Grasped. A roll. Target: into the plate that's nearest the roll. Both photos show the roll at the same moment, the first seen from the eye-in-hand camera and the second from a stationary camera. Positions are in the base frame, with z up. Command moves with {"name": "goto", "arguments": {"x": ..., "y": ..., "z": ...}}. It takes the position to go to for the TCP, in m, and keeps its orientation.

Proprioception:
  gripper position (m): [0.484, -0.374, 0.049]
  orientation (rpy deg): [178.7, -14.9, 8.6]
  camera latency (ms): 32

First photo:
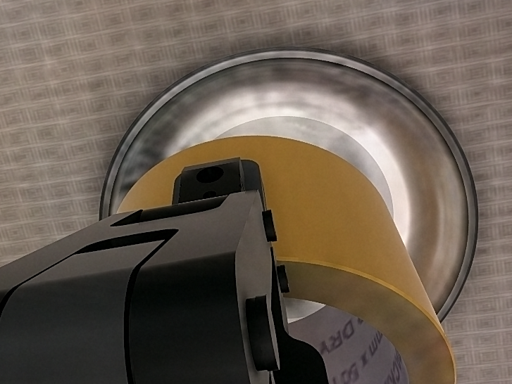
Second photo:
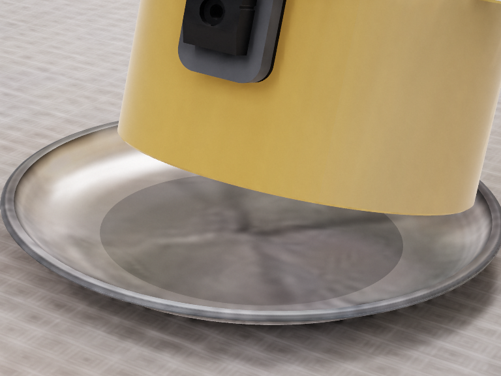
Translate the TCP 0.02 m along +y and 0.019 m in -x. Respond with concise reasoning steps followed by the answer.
Now at [0.484, -0.374, 0.049]
Move by [-0.019, 0.020, 0.000]
x: 0.484 - 0.019 = 0.465
y: -0.374 + 0.020 = -0.354
z: 0.049 + 0.000 = 0.049
=> {"name": "goto", "arguments": {"x": 0.465, "y": -0.354, "z": 0.049}}
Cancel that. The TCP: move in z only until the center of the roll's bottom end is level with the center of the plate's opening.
{"name": "goto", "arguments": {"x": 0.484, "y": -0.374, "z": 0.036}}
